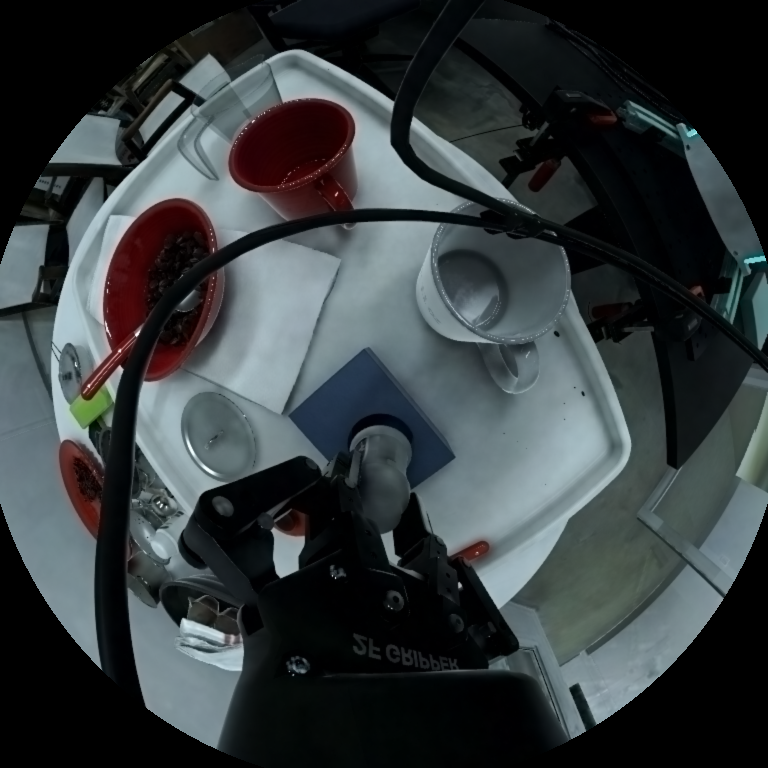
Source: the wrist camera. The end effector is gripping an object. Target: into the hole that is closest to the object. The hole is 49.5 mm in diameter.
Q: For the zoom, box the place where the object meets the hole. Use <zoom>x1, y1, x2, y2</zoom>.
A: <zoom>280, 350, 470, 540</zoom>
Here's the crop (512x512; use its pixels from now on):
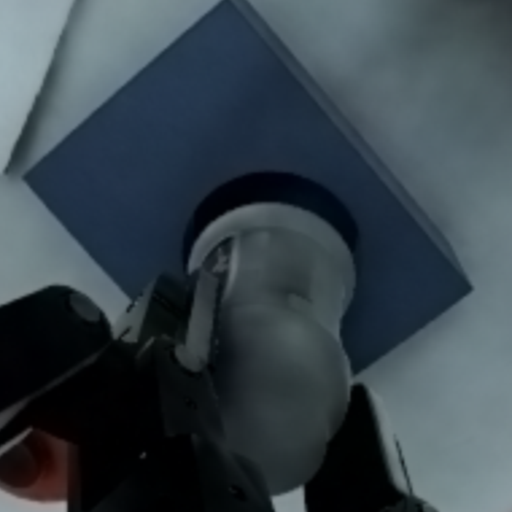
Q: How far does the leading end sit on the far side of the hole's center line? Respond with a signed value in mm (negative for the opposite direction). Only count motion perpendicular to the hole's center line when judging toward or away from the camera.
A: 3.6
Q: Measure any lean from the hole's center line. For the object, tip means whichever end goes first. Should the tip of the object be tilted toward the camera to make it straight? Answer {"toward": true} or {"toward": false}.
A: {"toward": false}
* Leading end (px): (271, 276)
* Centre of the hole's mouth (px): (272, 258)
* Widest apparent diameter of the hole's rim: 181 px
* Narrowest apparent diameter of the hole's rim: 166 px
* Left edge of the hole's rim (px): (182, 247)
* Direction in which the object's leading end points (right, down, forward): [0.04, -0.27, 0.96]
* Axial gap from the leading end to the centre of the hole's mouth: 4.0 mm
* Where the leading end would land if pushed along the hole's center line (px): (272, 270)
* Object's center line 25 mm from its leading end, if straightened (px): (266, 317)
